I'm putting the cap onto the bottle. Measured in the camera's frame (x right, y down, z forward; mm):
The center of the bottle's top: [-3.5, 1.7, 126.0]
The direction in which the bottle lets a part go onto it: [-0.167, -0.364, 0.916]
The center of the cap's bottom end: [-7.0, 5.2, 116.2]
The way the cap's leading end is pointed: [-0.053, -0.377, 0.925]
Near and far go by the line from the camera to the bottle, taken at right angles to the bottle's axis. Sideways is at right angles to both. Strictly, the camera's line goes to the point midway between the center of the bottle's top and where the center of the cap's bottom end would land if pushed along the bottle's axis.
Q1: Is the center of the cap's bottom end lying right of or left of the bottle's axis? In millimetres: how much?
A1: 5 mm left
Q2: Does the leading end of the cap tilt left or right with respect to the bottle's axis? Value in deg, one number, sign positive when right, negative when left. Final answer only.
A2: 6.5
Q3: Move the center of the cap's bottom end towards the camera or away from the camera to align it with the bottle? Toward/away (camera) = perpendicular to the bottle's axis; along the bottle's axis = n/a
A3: away
